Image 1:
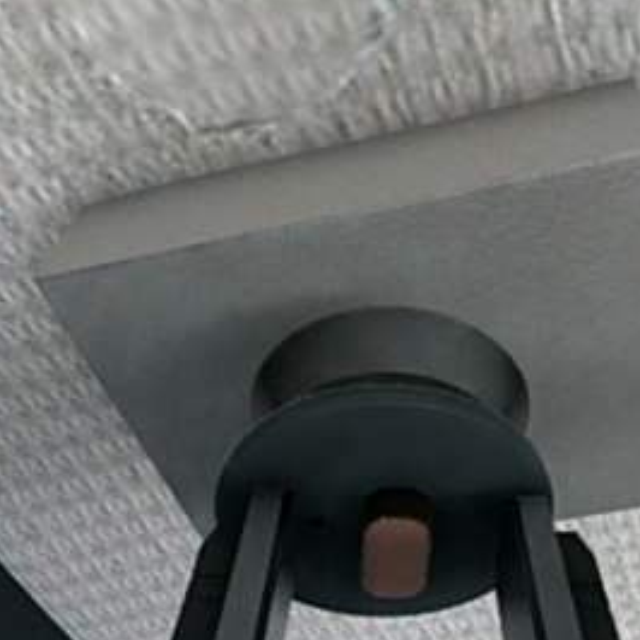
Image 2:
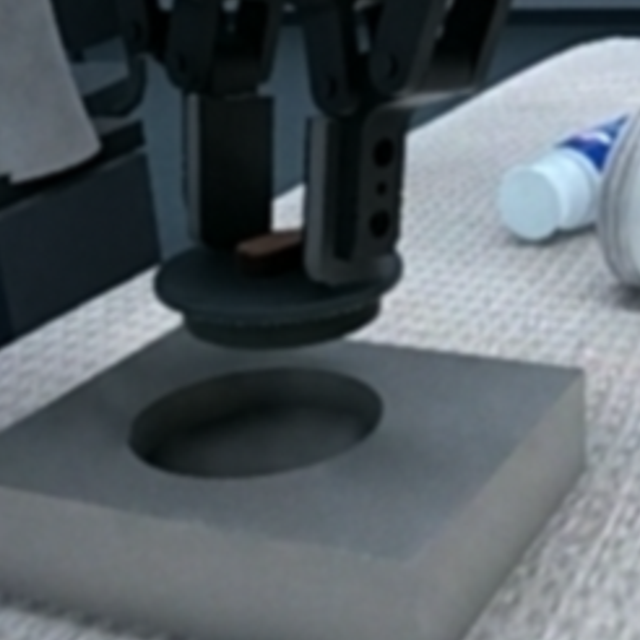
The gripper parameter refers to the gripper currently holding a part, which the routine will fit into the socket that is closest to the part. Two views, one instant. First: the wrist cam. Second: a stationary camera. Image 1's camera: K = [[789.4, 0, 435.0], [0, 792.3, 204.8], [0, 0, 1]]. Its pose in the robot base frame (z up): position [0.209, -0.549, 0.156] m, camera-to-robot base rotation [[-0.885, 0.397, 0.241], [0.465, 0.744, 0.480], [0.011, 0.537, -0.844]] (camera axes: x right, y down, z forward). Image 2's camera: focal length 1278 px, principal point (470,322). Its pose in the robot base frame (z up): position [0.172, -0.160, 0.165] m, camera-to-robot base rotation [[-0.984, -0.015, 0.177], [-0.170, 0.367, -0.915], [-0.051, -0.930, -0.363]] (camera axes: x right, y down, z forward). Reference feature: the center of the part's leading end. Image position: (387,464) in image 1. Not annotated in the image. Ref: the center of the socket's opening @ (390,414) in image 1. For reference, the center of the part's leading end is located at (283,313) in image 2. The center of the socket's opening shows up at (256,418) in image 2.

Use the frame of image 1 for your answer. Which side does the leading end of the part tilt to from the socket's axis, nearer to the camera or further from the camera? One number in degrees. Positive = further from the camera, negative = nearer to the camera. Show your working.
If it were straight, the part would be seen about 51° from end-on
It's seen about 50° from end-on
Its rear end leans 51 - 50 = 1° nearer to the camera, so its leading end points further from the camera
Answer: 1
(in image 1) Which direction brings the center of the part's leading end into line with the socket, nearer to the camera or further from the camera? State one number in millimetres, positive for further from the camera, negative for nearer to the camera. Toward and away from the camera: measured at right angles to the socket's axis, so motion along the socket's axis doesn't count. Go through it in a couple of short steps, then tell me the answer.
Image 1: leading end at (387,464), socket at (390,414)
Image 2: leading end at (283,313), socket at (256,418)
Let g be the gap along the axis, d the offset away from image 1's camera, and s the offset to the right in image 1
s ≈ -0.3 mm
In image 1 it looks 9.4 mm out along the axis: 0.73 g + 0.68 d = 9.4
In image 2 it looks 24.9 mm out along the axis: 0.91 g - 0.25 d - 0.33 s = 24.9
Solving: g = 24.0 mm, d = -11.9 mm
Answer: 11.9
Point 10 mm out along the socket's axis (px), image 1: (389,449)
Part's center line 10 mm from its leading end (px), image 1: (385,509)
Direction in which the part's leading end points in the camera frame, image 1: [-0.03, -0.53, 0.85]
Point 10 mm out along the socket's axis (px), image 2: (252,381)
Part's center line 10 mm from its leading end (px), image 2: (279,275)
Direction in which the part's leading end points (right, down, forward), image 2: [0.03, 0.93, 0.36]
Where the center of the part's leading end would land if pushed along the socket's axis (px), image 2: (293,400)
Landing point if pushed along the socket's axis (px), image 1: (391,375)
